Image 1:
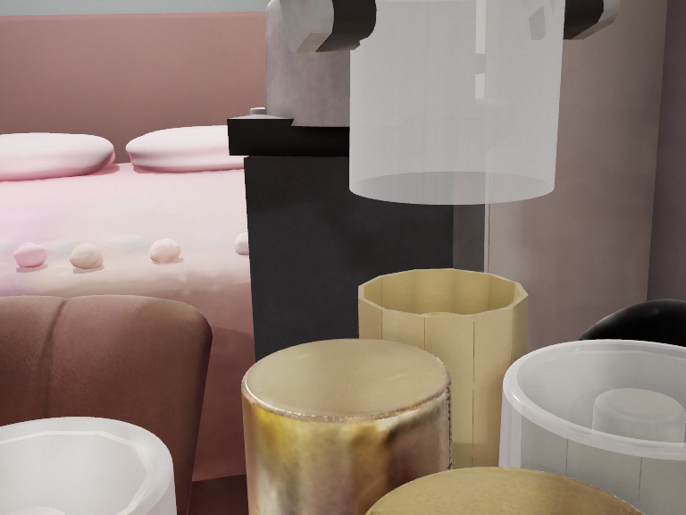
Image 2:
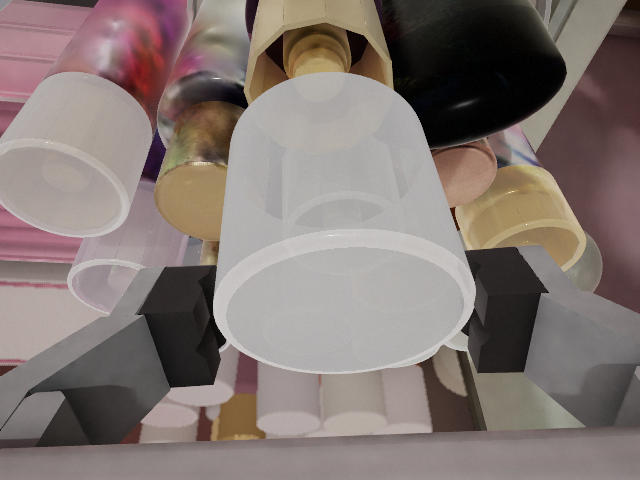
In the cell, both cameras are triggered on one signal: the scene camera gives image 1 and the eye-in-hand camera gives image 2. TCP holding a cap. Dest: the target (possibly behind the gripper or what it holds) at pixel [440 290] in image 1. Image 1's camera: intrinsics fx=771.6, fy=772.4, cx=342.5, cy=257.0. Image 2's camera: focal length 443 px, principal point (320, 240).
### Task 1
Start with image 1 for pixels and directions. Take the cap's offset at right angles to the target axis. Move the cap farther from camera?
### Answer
Yes
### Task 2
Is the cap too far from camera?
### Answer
No
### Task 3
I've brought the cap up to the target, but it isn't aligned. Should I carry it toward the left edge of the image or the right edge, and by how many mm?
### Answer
The left edge, 2 mm
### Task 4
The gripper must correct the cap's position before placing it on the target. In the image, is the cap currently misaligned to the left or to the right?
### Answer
To the right
